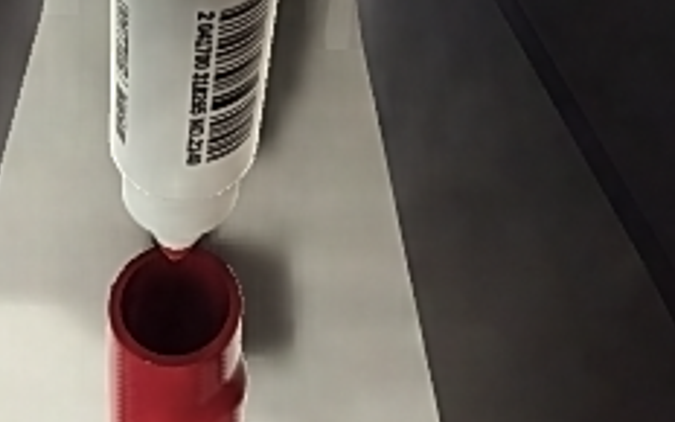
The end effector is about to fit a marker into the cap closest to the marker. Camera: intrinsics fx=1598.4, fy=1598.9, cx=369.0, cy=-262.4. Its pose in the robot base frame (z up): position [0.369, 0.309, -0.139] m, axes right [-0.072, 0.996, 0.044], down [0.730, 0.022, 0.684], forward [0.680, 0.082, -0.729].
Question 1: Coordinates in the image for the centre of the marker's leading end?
[175, 254]

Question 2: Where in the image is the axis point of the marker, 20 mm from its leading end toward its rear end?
[182, 156]

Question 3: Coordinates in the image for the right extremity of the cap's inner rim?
[230, 303]

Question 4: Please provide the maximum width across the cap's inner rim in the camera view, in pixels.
110

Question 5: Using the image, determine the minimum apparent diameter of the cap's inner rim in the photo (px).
102

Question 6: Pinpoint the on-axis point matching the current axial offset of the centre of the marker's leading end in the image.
[177, 273]

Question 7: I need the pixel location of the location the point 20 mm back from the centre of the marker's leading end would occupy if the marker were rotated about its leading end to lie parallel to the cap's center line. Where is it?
[180, 154]

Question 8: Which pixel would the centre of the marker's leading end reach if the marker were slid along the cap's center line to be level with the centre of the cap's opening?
[173, 284]

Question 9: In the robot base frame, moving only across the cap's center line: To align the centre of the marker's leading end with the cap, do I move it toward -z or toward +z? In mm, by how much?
2 mm +z

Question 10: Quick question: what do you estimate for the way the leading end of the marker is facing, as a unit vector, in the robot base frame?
[1.00, -0.05, -0.01]

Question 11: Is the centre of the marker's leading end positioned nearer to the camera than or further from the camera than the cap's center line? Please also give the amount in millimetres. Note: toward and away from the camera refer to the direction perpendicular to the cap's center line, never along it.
2 mm further

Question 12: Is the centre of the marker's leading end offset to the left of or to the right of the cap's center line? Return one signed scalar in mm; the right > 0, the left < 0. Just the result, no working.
0

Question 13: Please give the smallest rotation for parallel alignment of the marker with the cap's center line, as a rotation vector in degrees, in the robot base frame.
[0, -1, 1]
